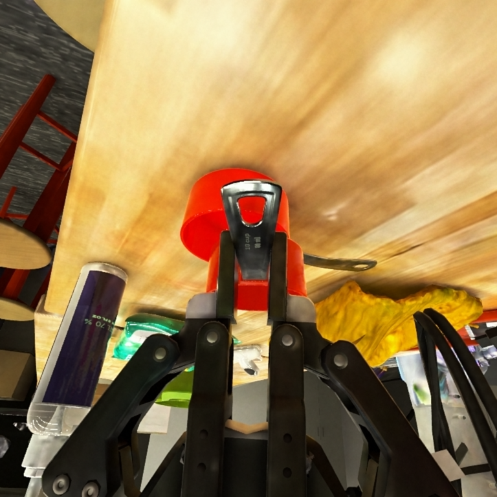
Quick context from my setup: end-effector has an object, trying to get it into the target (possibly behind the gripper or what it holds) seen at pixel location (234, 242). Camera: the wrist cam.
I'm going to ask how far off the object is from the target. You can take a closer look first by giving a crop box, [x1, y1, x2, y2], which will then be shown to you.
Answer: [90, 80, 360, 350]
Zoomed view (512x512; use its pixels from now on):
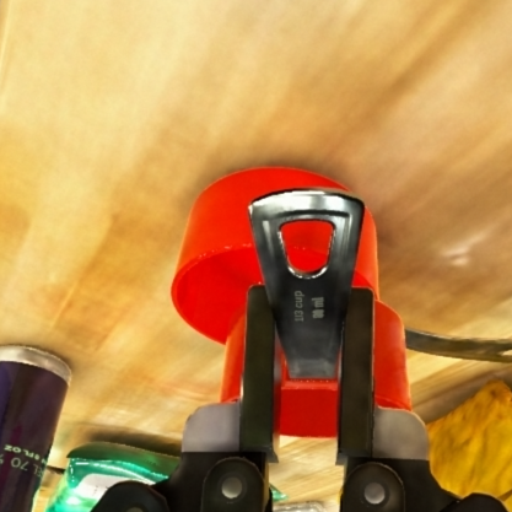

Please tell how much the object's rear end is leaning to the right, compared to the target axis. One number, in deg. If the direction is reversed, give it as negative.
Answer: 2

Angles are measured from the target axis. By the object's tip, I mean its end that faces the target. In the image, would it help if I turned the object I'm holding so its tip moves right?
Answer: Yes

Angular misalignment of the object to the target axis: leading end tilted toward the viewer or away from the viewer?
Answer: Toward

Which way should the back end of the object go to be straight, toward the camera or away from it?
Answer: Toward the camera, by 7°.
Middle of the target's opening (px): (275, 308)
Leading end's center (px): (316, 325)
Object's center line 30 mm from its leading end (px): (313, 409)
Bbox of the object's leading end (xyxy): [230, 285, 402, 355]
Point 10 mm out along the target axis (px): (272, 333)
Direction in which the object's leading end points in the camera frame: [0.03, -0.91, 0.41]
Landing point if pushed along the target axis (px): (316, 311)
